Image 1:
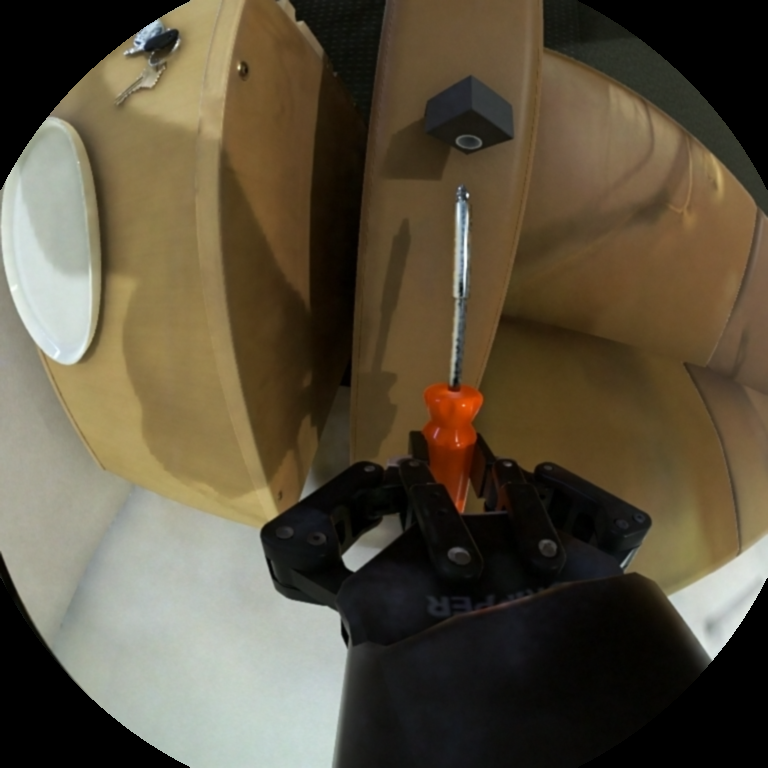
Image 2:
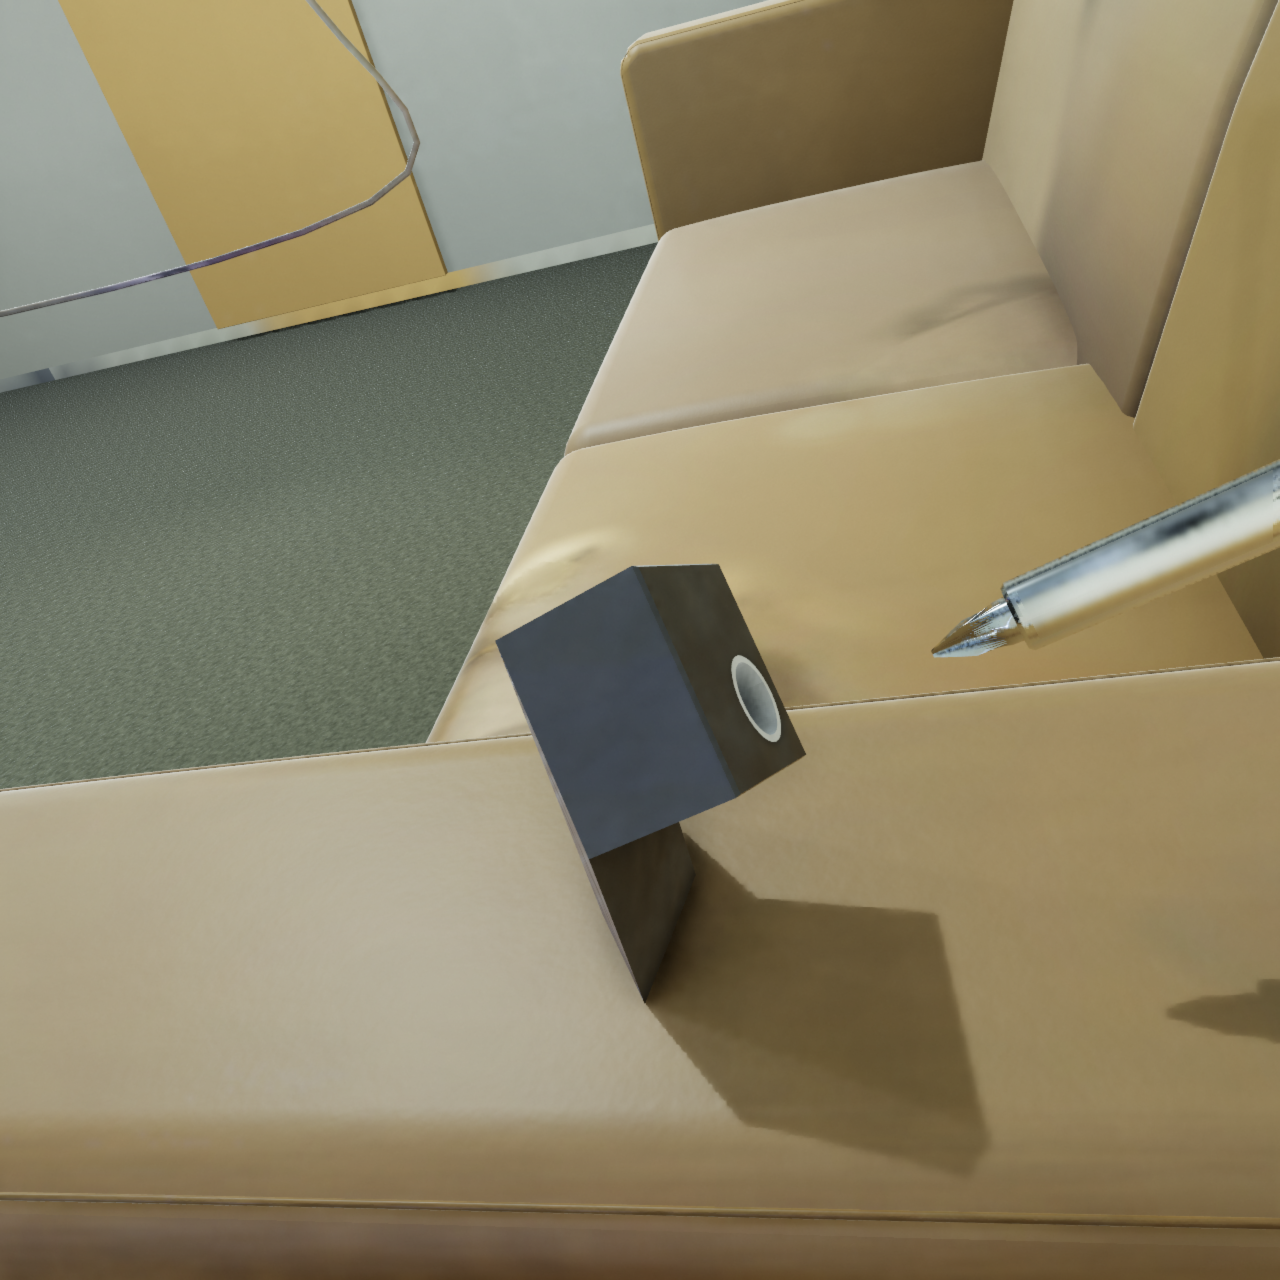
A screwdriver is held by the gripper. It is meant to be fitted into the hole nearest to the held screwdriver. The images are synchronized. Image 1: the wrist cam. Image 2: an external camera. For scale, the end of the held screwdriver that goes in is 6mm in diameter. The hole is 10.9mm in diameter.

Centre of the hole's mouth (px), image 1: (468, 142)
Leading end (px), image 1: (462, 184)
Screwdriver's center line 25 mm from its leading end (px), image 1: (462, 231)
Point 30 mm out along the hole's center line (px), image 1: (467, 191)
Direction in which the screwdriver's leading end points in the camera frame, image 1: [0.02, -0.95, -0.30]
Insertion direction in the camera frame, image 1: [0.09, -0.97, -0.24]
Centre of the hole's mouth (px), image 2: (756, 698)
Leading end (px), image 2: (932, 653)
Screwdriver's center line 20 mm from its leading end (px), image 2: (1084, 587)
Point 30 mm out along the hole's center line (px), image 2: (958, 605)
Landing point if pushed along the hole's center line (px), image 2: (770, 725)
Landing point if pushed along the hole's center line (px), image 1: (463, 144)

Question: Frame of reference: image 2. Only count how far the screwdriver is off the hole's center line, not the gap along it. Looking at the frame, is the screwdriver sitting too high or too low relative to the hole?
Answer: Too low

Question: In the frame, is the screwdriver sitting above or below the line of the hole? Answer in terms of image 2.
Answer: Below

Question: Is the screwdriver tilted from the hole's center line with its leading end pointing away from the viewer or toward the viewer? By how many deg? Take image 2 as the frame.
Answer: Toward, 5 degrees

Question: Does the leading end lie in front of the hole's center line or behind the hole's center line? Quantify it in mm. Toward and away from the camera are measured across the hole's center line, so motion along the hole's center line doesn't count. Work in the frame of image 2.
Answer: Behind, 0.4 mm
